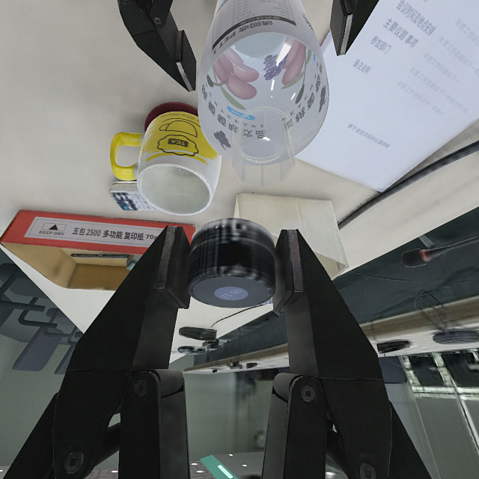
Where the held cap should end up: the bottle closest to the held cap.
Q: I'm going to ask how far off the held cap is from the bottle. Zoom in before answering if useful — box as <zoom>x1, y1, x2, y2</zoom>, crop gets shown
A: <zoom>90, 40, 380, 330</zoom>
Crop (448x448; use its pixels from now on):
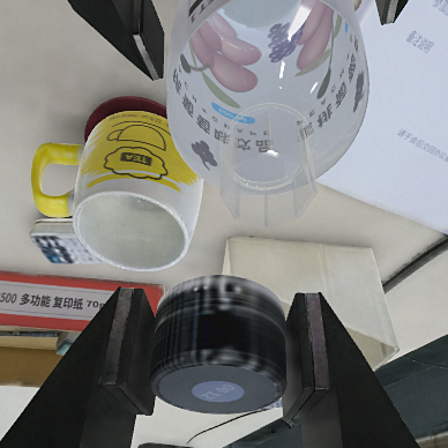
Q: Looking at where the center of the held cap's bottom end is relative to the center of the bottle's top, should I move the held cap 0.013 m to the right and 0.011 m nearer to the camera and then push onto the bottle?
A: Not yet. Tilt the held cap's tail end 5° further from the camera, pivoting on its leading end. Then make that move, and slide it straight on.
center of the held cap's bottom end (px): (220, 316)
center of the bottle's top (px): (268, 194)
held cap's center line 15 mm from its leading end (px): (218, 370)
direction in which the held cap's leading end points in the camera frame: [0.02, -0.81, 0.59]
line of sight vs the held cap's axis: 55°
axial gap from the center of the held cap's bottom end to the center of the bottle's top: 0.032 m
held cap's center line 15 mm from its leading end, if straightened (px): (218, 372)
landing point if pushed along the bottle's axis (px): (224, 223)
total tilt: 5°
